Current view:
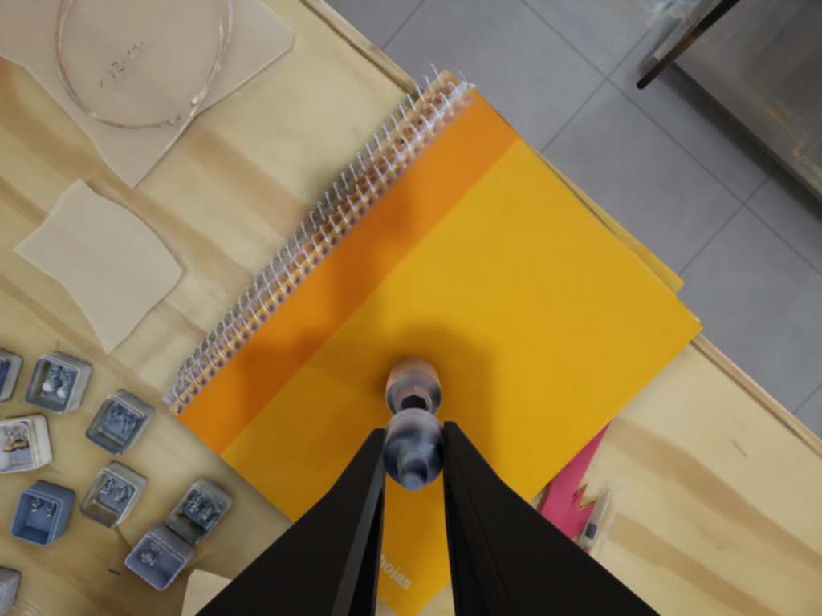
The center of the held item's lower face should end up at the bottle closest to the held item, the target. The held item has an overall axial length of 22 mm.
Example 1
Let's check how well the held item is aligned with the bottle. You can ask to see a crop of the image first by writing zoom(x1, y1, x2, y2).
zoom(330, 380, 480, 530)
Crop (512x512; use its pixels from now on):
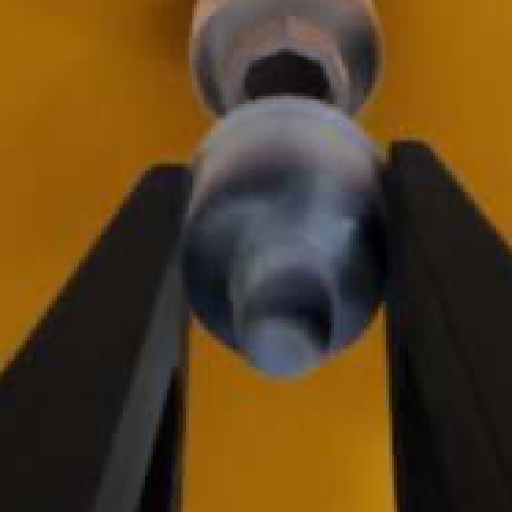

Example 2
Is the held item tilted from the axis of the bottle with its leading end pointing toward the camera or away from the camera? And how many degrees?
5° toward

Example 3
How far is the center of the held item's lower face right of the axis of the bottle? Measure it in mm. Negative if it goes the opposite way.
0.4

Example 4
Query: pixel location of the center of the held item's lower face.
(289, 191)

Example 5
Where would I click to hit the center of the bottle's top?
(285, 97)

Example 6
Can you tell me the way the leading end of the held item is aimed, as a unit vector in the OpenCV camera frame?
[0.02, -0.13, 0.99]

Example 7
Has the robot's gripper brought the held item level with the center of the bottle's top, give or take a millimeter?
no

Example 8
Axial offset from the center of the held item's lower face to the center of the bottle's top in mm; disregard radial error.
23.7 mm

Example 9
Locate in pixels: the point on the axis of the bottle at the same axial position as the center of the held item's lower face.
(284, 187)

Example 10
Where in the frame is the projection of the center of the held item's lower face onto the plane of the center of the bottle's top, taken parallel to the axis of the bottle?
(290, 101)

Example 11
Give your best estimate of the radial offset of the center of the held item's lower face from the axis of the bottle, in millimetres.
0.6
